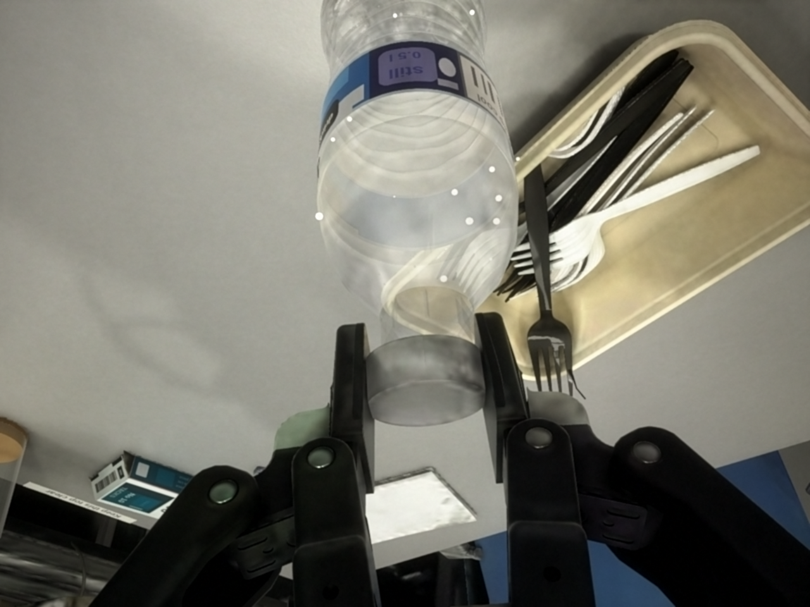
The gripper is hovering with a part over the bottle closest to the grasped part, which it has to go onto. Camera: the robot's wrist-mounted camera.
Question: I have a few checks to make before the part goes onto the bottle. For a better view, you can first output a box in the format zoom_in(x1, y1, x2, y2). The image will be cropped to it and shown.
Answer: zoom_in(350, 240, 550, 440)
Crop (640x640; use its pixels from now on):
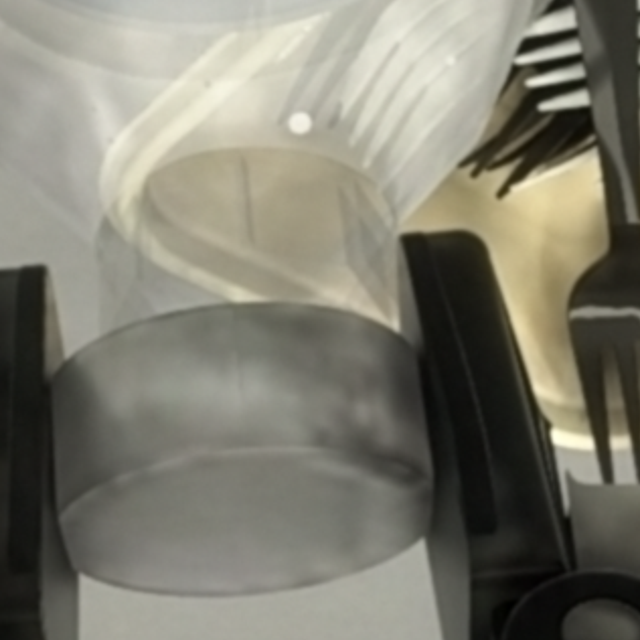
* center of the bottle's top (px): (253, 335)
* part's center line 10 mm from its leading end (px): (244, 507)
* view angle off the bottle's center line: 53 degrees
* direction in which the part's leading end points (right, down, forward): [-0.07, -0.86, 0.51]
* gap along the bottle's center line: 5 mm
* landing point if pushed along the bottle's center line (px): (229, 335)

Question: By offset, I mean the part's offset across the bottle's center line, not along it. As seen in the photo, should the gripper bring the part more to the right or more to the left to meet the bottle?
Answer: It should bring it more to the right.

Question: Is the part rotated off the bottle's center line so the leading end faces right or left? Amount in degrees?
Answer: 1 degree left

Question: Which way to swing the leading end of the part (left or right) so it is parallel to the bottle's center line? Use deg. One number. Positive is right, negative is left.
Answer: 1

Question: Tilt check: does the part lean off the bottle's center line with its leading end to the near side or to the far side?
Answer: near side

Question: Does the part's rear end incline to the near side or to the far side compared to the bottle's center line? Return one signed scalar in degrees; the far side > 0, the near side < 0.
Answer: 10
